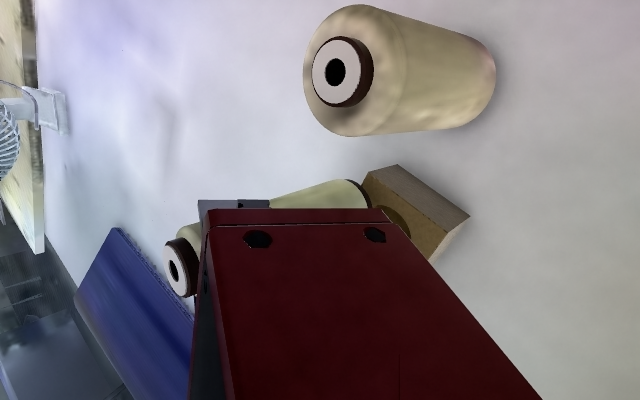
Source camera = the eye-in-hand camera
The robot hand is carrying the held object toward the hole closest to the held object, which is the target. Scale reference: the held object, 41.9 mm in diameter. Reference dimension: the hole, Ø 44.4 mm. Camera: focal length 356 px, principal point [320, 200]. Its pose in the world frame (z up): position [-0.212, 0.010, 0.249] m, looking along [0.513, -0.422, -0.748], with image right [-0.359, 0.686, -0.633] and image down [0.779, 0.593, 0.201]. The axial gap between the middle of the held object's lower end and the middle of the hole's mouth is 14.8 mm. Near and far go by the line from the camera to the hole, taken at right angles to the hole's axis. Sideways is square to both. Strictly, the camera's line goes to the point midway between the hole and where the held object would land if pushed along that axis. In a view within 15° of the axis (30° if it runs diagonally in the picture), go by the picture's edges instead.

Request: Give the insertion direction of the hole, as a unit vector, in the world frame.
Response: [0.00, 0.00, -1.00]

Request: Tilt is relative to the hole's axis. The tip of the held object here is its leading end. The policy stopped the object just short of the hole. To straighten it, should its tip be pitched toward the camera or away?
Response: Its tip should be pitched away from the camera.

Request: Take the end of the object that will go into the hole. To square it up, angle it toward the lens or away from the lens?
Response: Away from the lens

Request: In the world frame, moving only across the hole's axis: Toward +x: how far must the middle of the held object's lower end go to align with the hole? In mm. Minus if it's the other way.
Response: 11

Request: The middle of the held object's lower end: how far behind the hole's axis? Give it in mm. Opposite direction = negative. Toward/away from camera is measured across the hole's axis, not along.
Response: 3

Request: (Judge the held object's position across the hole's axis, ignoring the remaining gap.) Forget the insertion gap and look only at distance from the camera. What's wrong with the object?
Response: Too far from the camera.

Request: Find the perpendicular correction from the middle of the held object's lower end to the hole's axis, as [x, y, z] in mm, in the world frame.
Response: [10.7, 24.4, 0.0]
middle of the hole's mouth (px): [381, 236]
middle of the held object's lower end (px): [349, 207]
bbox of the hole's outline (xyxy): [354, 204, 411, 267]
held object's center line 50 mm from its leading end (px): [292, 228]
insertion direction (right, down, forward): [0.63, -0.20, 0.75]
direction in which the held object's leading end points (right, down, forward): [0.72, -0.22, 0.66]
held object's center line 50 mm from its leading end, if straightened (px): [299, 226]
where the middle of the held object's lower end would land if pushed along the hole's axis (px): [361, 203]
